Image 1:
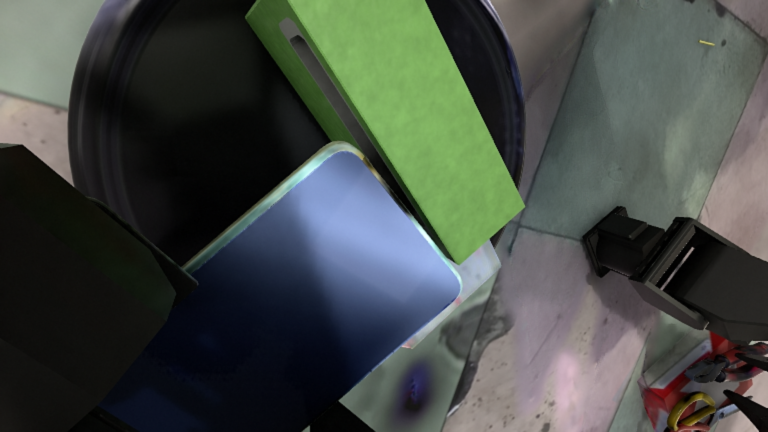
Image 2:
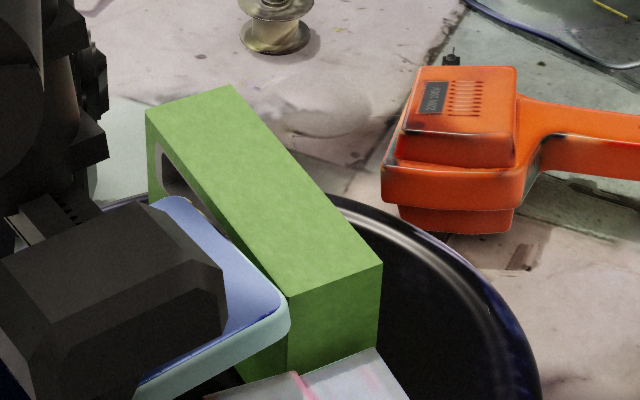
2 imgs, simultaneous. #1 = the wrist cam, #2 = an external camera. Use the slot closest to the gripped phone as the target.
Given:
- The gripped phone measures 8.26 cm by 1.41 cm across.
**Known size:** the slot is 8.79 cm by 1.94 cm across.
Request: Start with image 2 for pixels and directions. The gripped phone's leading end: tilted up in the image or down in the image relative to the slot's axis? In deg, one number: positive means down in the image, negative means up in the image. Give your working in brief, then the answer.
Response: Leading end at [238, 256]
50 mm back along its center line: [119, 318]
If it were straight, that would be at [113, 300]
The difference has a component of 19.7 px down in the image
At about 2.8 px/mm, that's 19.7 / 2.8 = 7.0 mm
Its back end leans asin(7.0 / 50) = 8° that way, so its leading end points up in the image
Answer: -8
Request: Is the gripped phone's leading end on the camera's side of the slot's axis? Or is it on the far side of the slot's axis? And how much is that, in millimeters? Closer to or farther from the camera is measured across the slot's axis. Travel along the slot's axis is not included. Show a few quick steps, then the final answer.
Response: Image 2: leading end at [238, 256], slot at [210, 231]
Image 1: leading end at [410, 214], slot at [362, 141]
Let g be the gap along the axis, d the offset away from image 2's camera, and s the offset downward in image 2
s ≈ 12.2 mm
In image 2 it looks -6.8 mm out along the axis: 0.95 g + 0.33 d = -6.8
In image 1 it looks 33.6 mm across the axis (down is positive): -0.88 d + 0.47 s = 33.6
Solving: g = 3.8 mm, d = -31.7 mm
Answer: camera's side, 31.7 mm
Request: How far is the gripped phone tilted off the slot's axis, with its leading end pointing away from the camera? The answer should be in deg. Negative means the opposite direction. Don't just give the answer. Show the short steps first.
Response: Leading end at [238, 256]
50 mm back along its center line: [119, 318]
If it were straight, that would be at [113, 300]
The difference has a component of 1.3 px away from the camera
At about 0.73 px/mm, that's 1.3 / 0.73 = 1.8 mm
Its back end leans asin(1.8 / 50) = 2° that way, so its leading end points towards the camera
Answer: -2
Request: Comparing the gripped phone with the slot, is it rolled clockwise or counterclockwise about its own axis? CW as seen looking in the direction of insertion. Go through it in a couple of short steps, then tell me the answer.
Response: Across its leading end, its midline runs from [187, 205] to [292, 312]
Matched to the slot, that would run from [186, 200] to [293, 317]
So it's rolled about 4° counterclockwise
Answer: counterclockwise
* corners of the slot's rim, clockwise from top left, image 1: [288, 39], [300, 33], [427, 229], [406, 216]
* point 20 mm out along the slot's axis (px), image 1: [322, 172]
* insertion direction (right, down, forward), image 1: [0.76, -0.63, 0.16]
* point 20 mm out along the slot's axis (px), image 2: [163, 247]
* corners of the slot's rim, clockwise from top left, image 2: [161, 148], [263, 283], [262, 321], [162, 185]
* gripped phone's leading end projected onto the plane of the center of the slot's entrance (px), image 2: [247, 253]
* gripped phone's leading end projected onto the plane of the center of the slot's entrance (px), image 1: [417, 208]
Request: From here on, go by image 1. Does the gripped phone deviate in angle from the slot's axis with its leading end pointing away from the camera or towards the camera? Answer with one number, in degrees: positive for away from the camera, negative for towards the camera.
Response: -8
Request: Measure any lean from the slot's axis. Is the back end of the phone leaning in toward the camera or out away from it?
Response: away
